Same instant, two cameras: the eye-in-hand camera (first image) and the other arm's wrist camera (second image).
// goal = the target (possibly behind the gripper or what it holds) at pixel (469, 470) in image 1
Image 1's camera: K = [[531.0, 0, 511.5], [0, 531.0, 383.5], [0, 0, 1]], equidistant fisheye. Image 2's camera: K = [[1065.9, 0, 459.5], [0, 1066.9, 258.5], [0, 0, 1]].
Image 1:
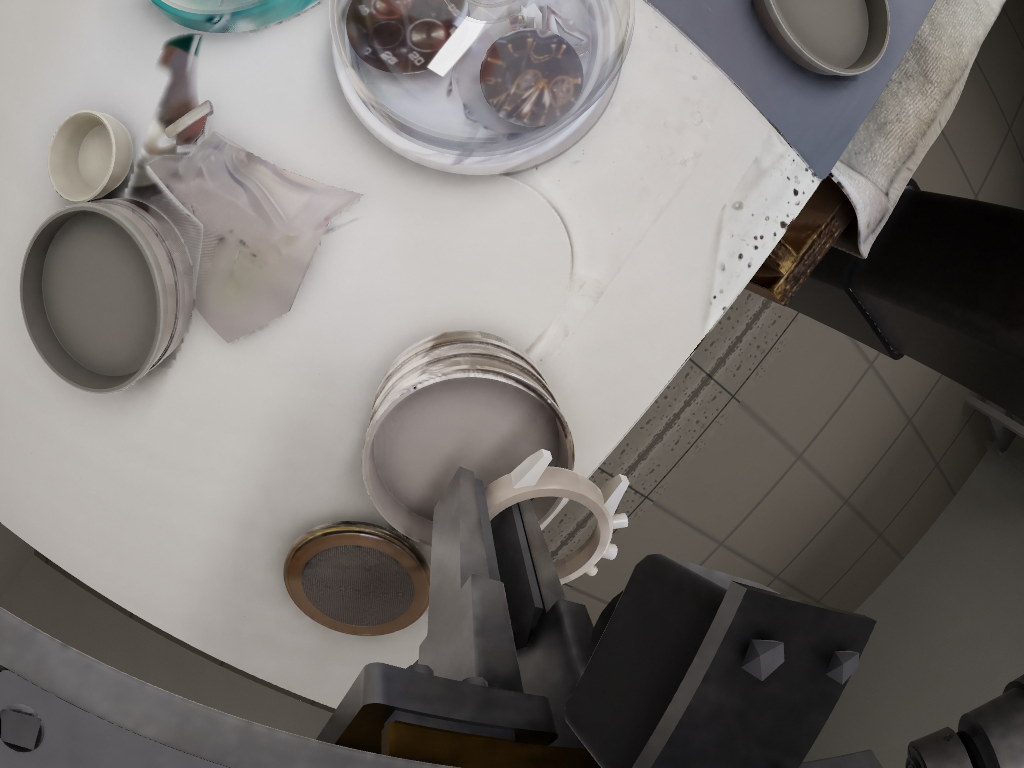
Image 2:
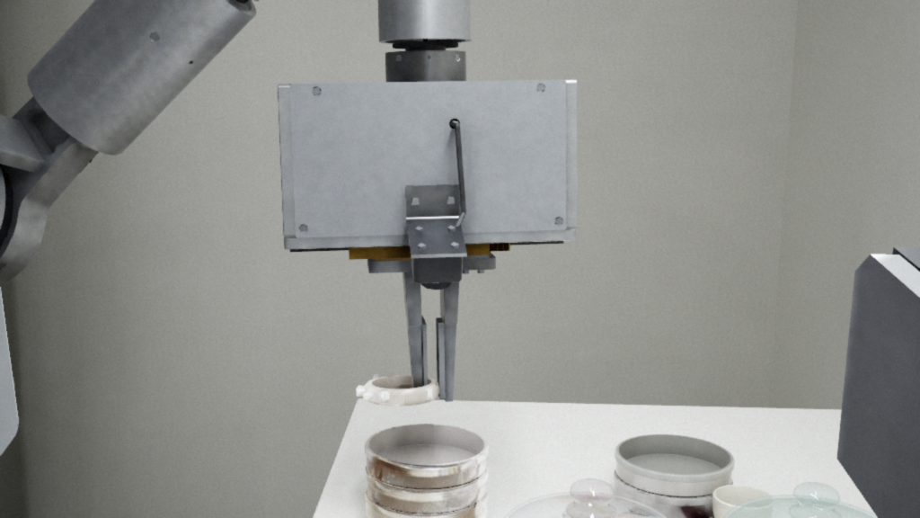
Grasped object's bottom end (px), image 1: (535,521)
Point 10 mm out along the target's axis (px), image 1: (471,487)
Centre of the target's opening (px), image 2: (426,443)
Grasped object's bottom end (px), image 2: (401,398)
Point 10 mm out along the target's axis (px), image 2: (426,426)
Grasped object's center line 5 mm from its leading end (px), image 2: (401,389)
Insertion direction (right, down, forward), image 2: [-0.02, 0.98, 0.18]
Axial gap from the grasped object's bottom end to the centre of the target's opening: 29 mm
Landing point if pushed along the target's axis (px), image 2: (401,449)
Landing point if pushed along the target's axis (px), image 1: (520,468)
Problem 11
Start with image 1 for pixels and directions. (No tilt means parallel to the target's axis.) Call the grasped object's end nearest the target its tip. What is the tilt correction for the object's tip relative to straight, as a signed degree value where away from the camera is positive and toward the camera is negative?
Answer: +4.5°
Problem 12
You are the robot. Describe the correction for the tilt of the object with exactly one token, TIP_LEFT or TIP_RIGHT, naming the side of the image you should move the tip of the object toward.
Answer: TIP_LEFT
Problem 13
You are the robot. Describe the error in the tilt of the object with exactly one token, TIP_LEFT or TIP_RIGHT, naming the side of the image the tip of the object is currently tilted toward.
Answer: TIP_RIGHT
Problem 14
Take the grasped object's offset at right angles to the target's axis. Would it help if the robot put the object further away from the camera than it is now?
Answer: No
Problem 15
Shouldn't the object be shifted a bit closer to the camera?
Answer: Yes
